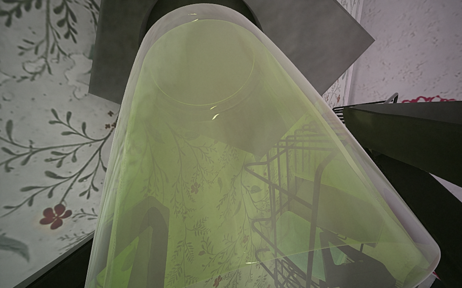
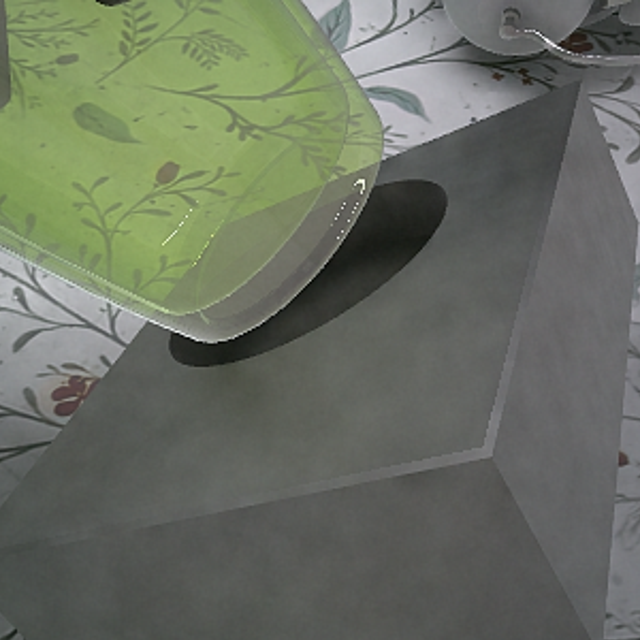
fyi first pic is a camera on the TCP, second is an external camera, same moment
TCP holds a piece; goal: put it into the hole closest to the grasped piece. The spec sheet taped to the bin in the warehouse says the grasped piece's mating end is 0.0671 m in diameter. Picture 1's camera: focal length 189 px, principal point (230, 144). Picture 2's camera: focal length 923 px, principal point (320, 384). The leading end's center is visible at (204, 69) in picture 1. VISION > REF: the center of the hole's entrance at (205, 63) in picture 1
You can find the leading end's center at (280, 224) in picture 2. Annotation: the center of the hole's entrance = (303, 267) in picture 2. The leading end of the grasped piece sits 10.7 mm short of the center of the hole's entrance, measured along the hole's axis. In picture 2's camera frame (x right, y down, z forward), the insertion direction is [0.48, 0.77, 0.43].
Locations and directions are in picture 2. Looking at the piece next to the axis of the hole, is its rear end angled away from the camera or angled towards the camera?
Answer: towards

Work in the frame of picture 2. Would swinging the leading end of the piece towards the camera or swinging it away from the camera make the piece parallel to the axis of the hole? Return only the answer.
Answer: towards

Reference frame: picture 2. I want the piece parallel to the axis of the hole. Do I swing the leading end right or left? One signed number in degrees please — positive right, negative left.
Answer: -18
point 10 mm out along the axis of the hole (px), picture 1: (205, 69)
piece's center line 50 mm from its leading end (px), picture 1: (226, 154)
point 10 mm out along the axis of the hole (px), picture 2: (280, 228)
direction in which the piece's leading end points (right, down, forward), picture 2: [0.70, 0.51, 0.51]
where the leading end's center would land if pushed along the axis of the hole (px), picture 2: (305, 265)
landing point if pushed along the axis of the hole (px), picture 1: (204, 62)
